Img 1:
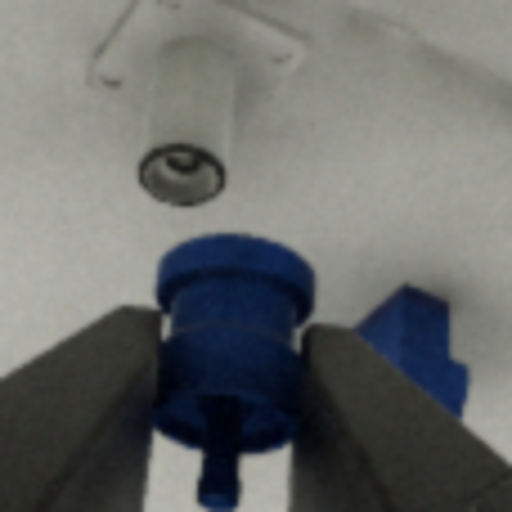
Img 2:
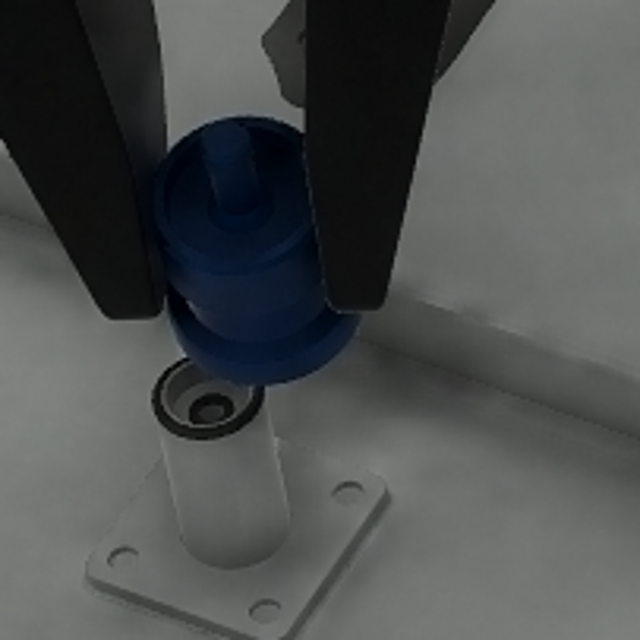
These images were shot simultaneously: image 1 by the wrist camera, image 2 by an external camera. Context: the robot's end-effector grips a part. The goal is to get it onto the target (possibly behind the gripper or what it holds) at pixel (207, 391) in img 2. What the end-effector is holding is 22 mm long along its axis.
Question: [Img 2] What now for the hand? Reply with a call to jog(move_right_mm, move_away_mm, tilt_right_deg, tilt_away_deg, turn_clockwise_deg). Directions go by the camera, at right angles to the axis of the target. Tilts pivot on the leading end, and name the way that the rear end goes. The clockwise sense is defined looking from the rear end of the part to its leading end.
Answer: jog(-5.7, 1.9, 2, 10, 0)

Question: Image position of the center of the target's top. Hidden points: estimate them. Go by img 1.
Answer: (181, 178)

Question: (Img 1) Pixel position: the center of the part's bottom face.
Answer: (237, 271)

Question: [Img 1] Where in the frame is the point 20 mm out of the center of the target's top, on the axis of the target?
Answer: (161, 350)

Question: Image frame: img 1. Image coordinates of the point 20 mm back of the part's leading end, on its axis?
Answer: (218, 480)

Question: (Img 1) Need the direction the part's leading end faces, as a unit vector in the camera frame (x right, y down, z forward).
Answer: [0.09, -0.85, 0.52]

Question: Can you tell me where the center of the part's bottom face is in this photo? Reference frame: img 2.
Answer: (268, 303)

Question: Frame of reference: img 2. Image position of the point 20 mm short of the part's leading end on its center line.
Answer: (226, 157)

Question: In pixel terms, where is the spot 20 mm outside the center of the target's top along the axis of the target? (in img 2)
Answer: (168, 210)

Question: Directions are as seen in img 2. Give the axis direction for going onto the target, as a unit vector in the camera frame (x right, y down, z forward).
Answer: [0.13, 0.63, 0.76]

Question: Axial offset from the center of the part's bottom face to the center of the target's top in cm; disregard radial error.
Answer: 1.01 cm

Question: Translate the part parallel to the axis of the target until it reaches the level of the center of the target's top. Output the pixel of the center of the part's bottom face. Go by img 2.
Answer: (286, 394)

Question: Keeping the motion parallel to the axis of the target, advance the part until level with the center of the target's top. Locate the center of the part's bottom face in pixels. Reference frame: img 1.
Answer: (243, 188)
